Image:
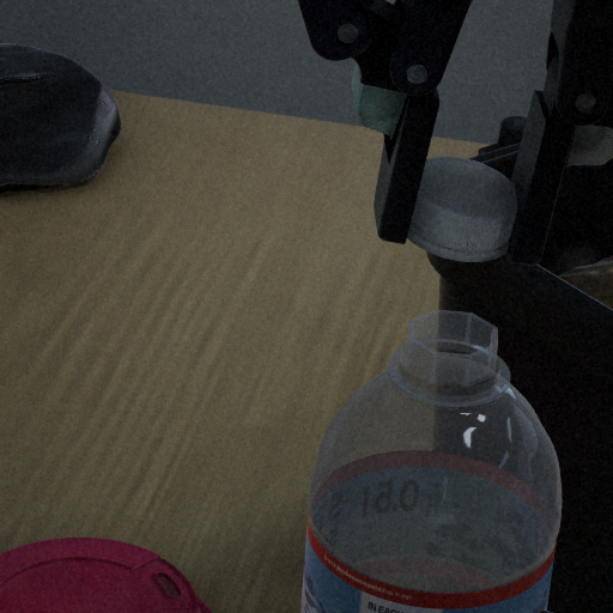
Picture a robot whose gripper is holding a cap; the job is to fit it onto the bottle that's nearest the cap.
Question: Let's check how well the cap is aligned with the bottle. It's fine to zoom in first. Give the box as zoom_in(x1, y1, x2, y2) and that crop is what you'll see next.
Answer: zoom_in(293, 130, 613, 450)
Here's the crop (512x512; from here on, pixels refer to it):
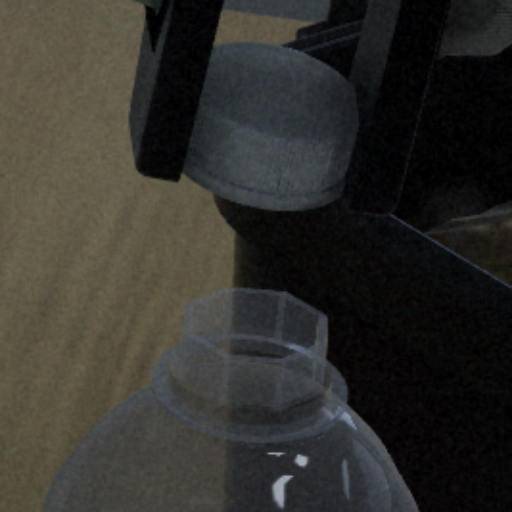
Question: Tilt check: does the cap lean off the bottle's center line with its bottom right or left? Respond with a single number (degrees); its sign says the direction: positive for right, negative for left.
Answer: -8
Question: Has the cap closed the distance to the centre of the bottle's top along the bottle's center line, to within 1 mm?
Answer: No
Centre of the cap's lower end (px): [256, 156]
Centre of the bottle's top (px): [255, 324]
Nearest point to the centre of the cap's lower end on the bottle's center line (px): [272, 173]
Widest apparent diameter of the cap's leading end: 192 px
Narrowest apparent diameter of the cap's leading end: 99 px
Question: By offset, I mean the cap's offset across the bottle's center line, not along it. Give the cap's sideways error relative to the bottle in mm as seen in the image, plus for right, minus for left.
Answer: -2.6 mm
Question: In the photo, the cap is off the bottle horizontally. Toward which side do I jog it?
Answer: The right side
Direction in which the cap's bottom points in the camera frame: [-0.20, 0.81, 0.55]
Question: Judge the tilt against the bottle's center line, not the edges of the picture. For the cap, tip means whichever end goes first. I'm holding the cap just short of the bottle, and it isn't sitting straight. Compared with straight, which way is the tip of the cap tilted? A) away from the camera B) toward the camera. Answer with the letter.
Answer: A
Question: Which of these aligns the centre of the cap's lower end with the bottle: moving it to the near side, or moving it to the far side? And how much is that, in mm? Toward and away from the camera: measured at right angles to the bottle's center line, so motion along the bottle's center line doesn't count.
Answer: Near side, 4.8 mm
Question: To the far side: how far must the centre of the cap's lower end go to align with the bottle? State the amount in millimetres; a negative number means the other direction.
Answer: -4.8
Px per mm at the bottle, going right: 6.5
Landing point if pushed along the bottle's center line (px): [240, 306]
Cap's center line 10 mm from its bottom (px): [272, 101]
